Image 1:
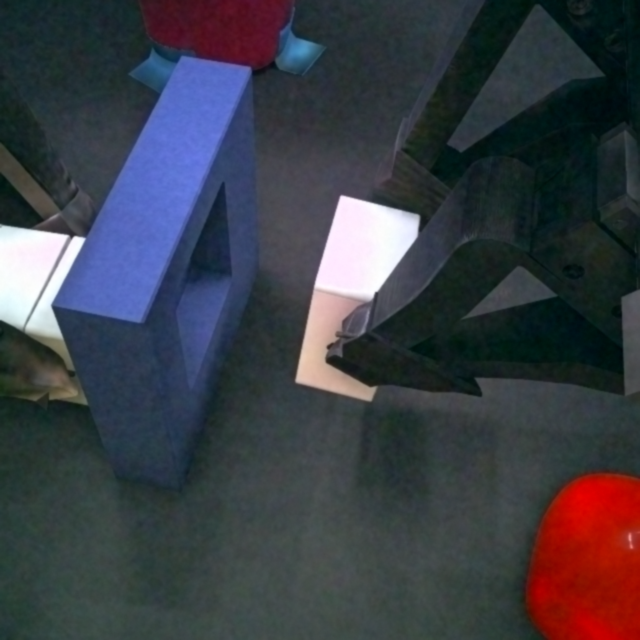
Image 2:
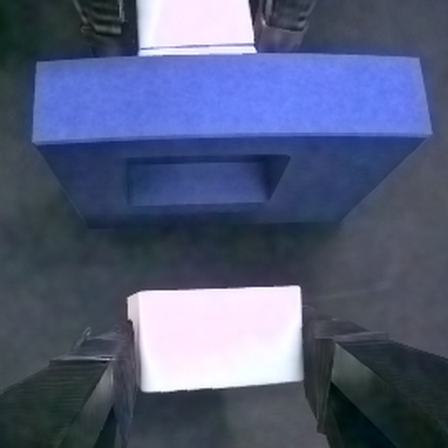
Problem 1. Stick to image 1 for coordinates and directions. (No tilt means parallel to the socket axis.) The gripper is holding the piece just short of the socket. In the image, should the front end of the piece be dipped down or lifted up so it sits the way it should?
down
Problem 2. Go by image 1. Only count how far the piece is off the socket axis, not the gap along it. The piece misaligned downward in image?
No
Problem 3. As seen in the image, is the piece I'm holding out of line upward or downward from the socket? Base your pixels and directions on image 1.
upward
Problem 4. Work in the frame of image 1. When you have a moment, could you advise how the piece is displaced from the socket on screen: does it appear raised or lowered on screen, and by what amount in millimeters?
Raised, 5.2 mm
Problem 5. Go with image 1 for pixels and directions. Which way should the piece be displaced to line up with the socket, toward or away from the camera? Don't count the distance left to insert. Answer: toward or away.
away
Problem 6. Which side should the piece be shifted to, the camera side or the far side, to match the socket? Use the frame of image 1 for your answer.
The far side, 6.8 mm.
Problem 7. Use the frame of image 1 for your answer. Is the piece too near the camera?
Yes
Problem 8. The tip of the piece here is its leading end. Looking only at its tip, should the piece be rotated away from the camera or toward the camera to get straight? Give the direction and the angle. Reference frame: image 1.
Away from the camera, 4°
